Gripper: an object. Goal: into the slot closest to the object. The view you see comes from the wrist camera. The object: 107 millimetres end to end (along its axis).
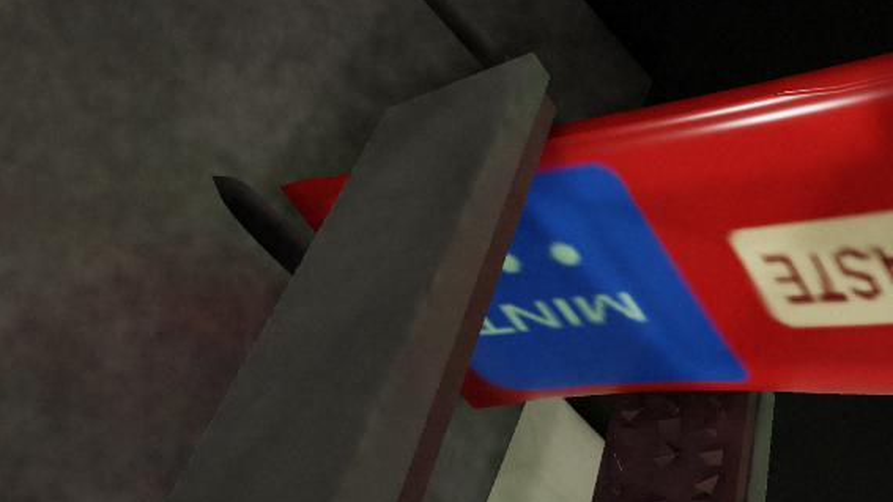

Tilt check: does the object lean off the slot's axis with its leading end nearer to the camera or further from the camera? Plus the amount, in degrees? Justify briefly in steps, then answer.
If it were straight, the object would be seen about 41° from end-on
It's seen about 44° from end-on
Its rear end leans 44 - 41 = 3° further from the camera, so its leading end points nearer to the camera
So: 3° nearer
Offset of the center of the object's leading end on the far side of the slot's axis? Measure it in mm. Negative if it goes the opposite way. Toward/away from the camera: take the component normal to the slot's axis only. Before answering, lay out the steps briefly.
Leading end at [382, 304], slot at [334, 288]
Gap along the axis ≈ 5.7 mm
Pushed straight in, it lands at [358, 312]
Its miss has a component of 15.6 px further from the camera
Scale that way ≈ 5.37 px/mm
Offset = 15.6 / 5.37 = 2.9 mm
So: 2.9
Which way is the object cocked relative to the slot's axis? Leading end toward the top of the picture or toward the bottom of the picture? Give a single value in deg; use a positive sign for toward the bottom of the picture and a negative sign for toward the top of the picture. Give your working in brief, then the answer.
Leading end at [382, 304]
50 mm back along its center line: [693, 266]
If it were straight, that would be at [668, 214]
The difference has a component of 57.1 px toward the bottom of the picture
At about 9.19 px/mm, that's 57.1 / 9.19 = 6.2 mm
Its rear end leans asin(6.2 / 50) = 7° that way, so its leading end points toward the top of the picture
So: -7
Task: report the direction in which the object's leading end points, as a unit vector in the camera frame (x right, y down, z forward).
[-0.69, 0.14, 0.71]
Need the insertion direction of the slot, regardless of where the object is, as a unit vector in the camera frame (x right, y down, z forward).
[-0.63, 0.25, 0.74]
